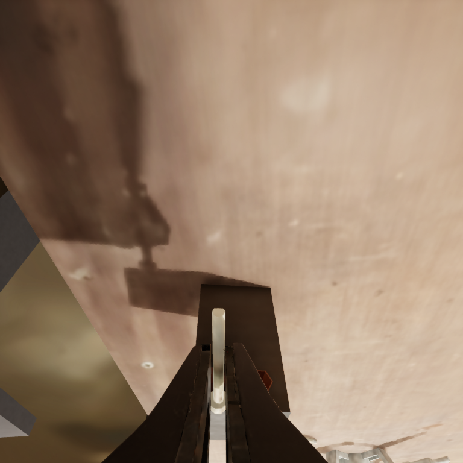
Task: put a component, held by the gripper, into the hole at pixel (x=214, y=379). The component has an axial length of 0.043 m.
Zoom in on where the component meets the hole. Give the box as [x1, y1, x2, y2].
[120, 323, 260, 463]
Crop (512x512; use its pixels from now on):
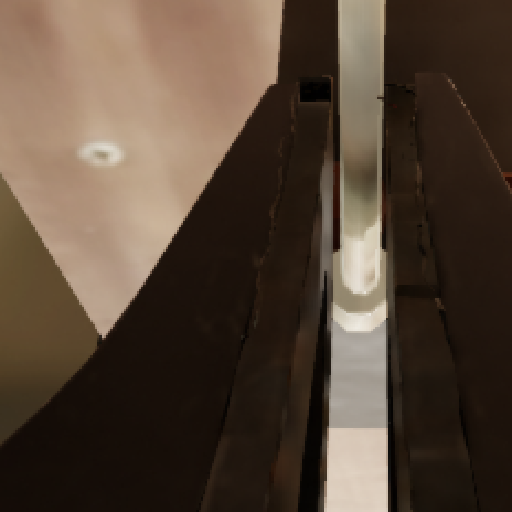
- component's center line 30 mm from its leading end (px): (362, 79)
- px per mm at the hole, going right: 10.1
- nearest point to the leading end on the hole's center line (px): (346, 201)
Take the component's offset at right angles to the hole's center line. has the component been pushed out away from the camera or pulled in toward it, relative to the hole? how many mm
pulled in toward the camera, 8 mm
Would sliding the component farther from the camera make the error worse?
No
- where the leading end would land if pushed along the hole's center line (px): (359, 300)
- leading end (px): (360, 295)
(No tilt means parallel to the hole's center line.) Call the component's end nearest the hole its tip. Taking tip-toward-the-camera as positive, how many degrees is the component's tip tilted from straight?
6 degrees
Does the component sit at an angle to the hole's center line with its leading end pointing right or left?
right
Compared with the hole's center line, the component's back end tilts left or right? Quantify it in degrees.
left, 5°
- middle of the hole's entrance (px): (345, 206)
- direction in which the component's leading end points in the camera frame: [-0.03, 0.86, 0.51]
